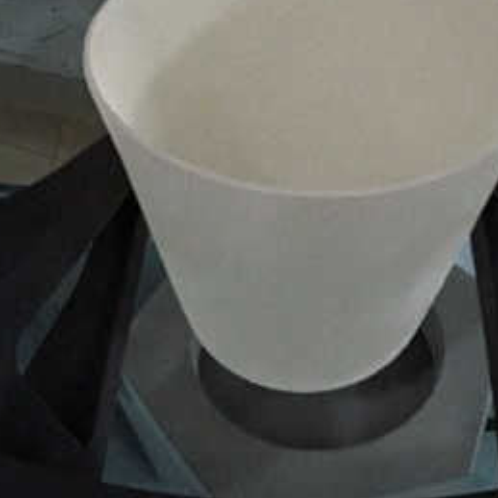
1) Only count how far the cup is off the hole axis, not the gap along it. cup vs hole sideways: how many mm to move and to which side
4.1 mm, right
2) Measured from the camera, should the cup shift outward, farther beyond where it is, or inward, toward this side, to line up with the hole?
Inward
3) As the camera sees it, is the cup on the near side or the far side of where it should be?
the far side
